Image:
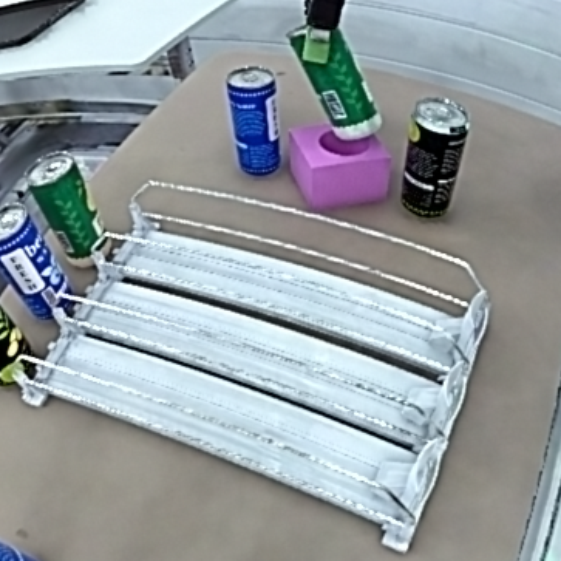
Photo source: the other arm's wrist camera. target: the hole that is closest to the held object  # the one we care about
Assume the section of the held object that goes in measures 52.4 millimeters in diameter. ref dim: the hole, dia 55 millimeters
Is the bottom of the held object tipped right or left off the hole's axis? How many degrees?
23° right
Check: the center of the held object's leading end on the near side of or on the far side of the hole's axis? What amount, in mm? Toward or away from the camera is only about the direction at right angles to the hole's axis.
Hard to tell from this view: probably between 2 mm to the far side and 16 mm to the far side. I'd look again from closer, or from another side.
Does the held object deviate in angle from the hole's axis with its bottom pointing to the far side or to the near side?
near side
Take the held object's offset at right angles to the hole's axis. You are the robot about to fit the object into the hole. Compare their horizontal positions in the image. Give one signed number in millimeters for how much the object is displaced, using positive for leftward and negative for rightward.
-16 mm
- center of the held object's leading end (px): [360, 131]
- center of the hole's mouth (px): [344, 142]
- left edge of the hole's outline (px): [318, 140]
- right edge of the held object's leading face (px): [381, 125]
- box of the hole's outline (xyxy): [318, 129, 370, 155]
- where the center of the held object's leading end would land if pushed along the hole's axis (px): [359, 139]
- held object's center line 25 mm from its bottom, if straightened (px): [361, 112]
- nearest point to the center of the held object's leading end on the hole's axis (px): [344, 133]
